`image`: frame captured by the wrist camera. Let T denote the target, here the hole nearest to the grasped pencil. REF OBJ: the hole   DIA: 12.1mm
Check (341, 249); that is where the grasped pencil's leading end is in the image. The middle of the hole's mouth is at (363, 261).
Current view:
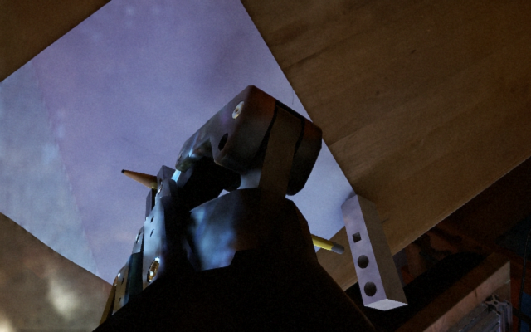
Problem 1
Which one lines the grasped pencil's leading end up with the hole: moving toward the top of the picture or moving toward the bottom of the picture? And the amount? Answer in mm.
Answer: 3.6 mm down

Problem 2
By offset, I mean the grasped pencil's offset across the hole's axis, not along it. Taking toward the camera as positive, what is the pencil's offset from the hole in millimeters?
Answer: 2.3 mm

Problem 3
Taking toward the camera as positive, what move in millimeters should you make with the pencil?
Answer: -2.3 mm

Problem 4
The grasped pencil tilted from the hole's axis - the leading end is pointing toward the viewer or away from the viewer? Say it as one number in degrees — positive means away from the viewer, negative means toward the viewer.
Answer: 1

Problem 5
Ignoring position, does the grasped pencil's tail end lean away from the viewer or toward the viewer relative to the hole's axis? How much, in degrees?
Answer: 1° toward
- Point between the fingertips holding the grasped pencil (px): (171, 187)
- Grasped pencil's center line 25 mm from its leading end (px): (320, 242)
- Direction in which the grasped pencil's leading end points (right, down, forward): [0.79, 0.38, 0.49]
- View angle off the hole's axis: 38°
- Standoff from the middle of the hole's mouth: 32.5 mm
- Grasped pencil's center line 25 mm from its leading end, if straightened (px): (320, 242)
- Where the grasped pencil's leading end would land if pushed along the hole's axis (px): (366, 258)
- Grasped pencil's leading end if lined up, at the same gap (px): (338, 253)
